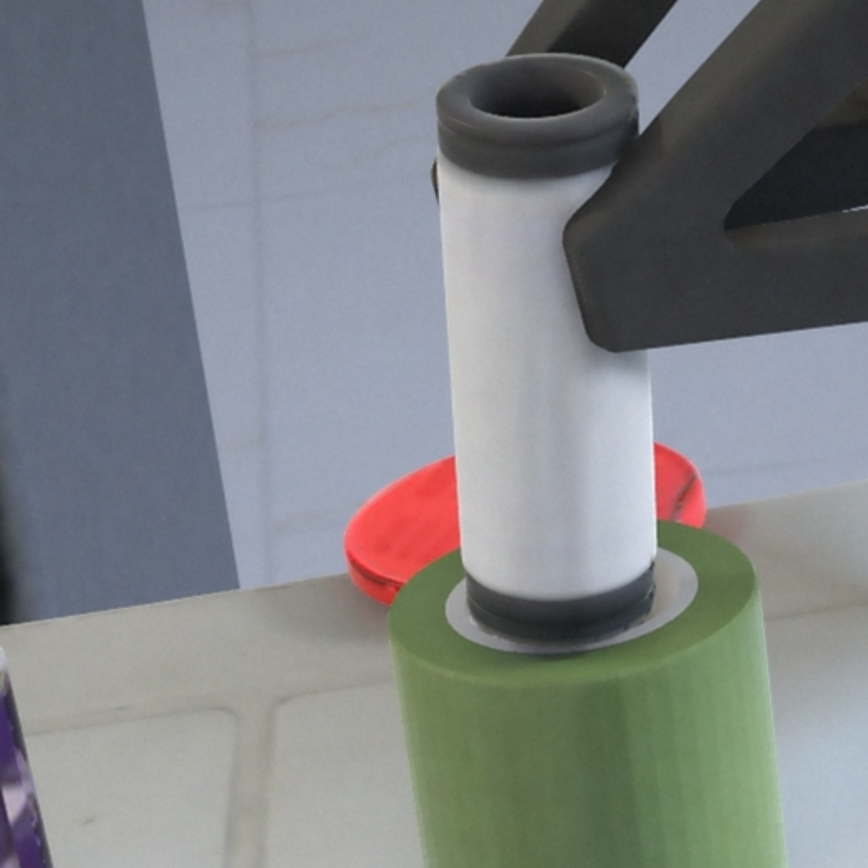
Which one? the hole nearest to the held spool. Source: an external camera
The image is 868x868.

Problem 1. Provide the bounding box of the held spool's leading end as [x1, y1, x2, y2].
[466, 556, 656, 648]
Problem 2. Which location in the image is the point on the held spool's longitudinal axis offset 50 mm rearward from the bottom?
(539, 156)
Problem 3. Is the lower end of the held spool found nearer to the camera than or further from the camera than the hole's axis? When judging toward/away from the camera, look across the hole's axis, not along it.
Nearer
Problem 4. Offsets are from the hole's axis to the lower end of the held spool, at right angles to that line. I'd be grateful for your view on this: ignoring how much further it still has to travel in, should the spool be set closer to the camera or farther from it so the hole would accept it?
farther
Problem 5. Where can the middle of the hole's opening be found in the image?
(571, 595)
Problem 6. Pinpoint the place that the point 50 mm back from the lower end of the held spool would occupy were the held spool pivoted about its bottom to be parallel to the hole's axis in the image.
(503, 148)
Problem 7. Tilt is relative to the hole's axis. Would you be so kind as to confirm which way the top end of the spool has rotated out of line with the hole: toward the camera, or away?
Toward
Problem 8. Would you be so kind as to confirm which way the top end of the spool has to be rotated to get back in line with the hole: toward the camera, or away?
Away
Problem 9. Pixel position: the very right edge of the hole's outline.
(678, 581)
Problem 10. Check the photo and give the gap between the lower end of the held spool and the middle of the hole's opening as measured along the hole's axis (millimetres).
2.0 mm
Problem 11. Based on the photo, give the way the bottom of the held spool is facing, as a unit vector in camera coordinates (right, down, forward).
[0.07, 0.85, 0.51]
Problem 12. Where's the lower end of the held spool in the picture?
(561, 601)
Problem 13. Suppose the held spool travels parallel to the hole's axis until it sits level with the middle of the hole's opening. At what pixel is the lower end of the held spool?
(563, 618)
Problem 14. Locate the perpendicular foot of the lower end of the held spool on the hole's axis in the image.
(569, 577)
